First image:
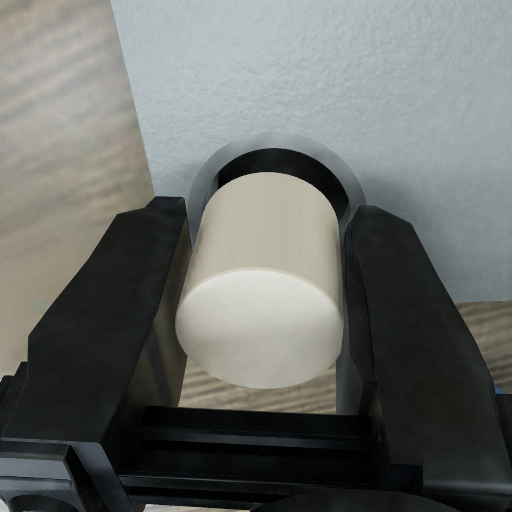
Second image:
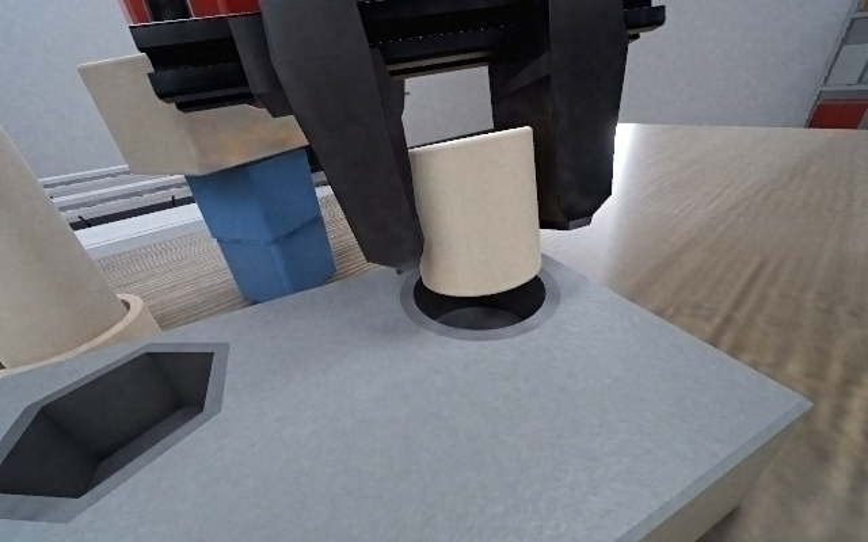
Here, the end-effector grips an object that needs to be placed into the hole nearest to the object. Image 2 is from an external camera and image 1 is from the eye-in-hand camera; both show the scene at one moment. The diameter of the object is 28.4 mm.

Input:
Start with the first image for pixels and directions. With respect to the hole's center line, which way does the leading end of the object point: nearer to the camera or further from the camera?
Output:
Nearer

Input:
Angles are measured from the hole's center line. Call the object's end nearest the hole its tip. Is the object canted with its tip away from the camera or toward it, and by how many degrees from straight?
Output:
Tip toward the camera, 9.0°

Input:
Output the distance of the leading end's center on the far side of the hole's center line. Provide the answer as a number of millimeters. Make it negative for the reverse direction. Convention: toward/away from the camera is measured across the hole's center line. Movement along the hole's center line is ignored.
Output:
0

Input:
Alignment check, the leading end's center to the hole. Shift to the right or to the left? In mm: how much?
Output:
1 mm right

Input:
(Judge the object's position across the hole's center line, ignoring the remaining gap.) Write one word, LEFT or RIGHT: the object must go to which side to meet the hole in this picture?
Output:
RIGHT

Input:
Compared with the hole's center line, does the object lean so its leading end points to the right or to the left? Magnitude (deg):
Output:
5.0° left

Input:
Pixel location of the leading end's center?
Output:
[269, 230]

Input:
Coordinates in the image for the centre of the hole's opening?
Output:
[275, 220]

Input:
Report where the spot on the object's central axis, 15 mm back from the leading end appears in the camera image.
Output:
[265, 277]

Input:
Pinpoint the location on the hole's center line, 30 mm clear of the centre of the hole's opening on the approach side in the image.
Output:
[257, 295]

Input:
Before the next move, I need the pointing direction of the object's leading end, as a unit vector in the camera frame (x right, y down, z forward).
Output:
[0.08, -0.62, 0.78]

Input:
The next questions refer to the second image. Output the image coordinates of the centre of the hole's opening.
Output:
[477, 287]

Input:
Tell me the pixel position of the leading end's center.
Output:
[480, 270]

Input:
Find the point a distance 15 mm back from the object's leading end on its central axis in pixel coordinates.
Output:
[471, 209]

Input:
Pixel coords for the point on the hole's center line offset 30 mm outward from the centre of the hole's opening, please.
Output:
[475, 163]

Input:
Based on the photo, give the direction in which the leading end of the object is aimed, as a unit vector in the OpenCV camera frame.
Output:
[0.18, 0.91, 0.36]

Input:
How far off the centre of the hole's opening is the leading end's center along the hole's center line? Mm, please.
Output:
5 mm

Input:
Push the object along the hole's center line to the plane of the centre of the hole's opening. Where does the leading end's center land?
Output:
[480, 286]

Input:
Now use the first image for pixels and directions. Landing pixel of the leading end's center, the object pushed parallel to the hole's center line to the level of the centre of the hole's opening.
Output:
[271, 221]
